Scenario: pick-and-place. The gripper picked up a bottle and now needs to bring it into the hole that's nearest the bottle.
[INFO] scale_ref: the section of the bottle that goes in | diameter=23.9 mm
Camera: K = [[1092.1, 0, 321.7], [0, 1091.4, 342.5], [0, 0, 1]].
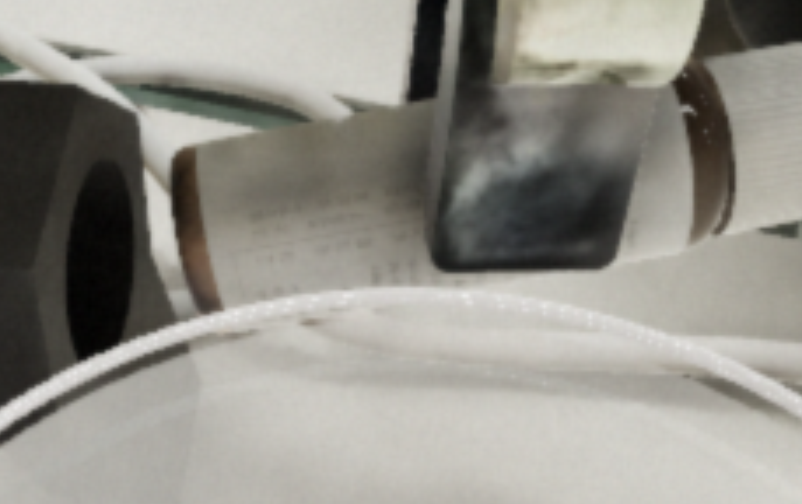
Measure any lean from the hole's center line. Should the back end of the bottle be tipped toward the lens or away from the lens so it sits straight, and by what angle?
Toward the lens, 4°

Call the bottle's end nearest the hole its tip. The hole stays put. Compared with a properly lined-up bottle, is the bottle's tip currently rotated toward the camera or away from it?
The tip is rotated 4° toward the camera.

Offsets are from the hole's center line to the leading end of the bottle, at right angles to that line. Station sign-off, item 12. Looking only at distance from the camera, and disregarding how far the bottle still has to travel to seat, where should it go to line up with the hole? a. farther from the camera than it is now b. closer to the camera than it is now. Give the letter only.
a

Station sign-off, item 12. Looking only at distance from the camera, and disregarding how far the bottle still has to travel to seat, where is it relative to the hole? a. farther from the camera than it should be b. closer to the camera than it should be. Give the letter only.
b

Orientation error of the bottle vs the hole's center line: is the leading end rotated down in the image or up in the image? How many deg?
Down, 14°

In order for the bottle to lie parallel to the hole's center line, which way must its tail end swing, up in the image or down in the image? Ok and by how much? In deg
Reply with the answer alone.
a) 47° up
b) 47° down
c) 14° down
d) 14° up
c

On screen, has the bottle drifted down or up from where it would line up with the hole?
Up

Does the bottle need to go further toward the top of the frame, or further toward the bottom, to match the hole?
Further toward the bottom
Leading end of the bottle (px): (189, 243)
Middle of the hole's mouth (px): (103, 266)
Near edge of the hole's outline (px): (65, 265)
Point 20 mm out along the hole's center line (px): (256, 278)
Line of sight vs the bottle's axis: 81°
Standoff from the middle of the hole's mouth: 11.6 mm
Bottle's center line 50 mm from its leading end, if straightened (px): (596, 272)
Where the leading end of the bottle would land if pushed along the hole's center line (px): (99, 236)
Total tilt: 15°
